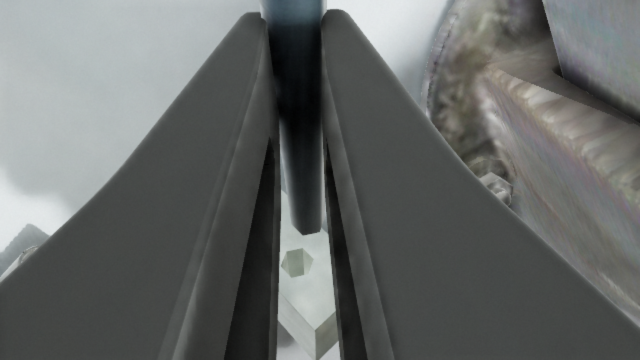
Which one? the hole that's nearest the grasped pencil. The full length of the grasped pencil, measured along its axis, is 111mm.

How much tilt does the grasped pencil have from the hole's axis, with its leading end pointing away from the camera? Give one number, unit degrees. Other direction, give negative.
4
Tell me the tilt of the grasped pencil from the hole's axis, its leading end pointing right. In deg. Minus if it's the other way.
1
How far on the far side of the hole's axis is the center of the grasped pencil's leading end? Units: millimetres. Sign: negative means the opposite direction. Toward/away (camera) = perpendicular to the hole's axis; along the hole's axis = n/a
0.4
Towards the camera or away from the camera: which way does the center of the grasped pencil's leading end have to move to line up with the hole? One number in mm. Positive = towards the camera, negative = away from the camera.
0.4
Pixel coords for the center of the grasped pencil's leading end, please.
(308, 221)
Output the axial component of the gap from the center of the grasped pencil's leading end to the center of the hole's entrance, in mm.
20.9 mm
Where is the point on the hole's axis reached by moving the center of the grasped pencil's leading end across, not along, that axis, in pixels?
(293, 223)
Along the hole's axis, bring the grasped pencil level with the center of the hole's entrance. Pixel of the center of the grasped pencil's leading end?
(309, 260)
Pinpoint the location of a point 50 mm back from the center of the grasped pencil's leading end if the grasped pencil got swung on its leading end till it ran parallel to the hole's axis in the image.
(301, 32)
